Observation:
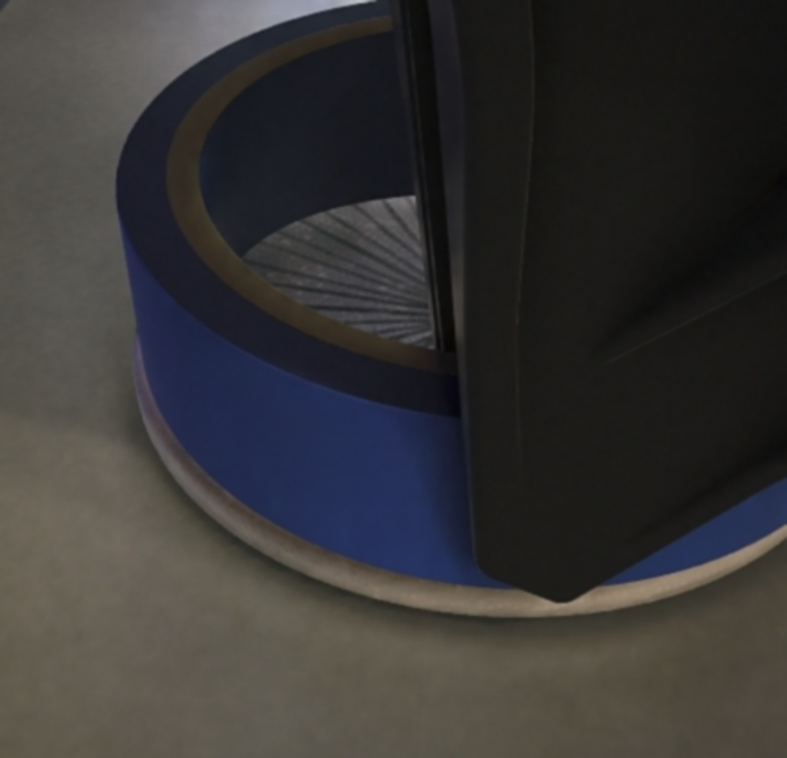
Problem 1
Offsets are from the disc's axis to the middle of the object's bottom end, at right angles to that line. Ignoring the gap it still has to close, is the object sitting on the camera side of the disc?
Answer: Yes

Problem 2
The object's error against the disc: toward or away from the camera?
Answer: Toward

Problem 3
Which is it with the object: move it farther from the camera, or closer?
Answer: Move it farther from the camera, 9.2 mm.
